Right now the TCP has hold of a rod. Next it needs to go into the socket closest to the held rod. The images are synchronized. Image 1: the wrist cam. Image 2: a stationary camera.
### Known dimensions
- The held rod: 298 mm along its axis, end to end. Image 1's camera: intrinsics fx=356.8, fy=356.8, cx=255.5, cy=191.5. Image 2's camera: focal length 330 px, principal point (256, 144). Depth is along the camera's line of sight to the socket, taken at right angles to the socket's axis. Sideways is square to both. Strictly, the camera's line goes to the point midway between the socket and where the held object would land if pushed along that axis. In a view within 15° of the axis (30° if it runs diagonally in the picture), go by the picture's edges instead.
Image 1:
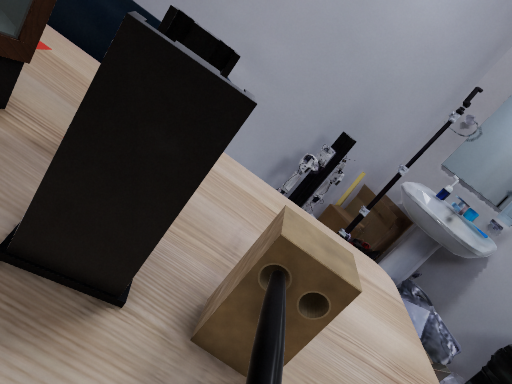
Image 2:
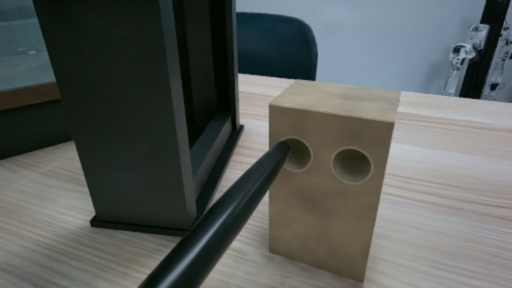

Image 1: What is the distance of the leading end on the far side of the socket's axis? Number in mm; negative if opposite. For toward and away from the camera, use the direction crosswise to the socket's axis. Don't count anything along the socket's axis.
-6.6
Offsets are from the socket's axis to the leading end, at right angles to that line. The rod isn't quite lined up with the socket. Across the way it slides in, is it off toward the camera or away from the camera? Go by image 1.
toward
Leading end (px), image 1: (278, 274)
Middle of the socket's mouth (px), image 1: (274, 278)
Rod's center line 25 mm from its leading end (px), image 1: (273, 306)
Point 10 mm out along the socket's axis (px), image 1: (272, 289)
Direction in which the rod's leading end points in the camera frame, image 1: [0.13, -0.33, 0.94]
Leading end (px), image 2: (285, 146)
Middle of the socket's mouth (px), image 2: (293, 154)
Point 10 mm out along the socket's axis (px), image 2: (286, 165)
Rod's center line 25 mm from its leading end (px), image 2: (261, 176)
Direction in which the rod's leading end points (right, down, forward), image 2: [0.42, -0.42, 0.80]
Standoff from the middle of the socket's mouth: 6.3 mm
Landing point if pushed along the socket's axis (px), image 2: (290, 140)
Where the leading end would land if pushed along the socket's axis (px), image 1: (279, 267)
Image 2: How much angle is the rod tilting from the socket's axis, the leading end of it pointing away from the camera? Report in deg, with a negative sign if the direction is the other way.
0.1
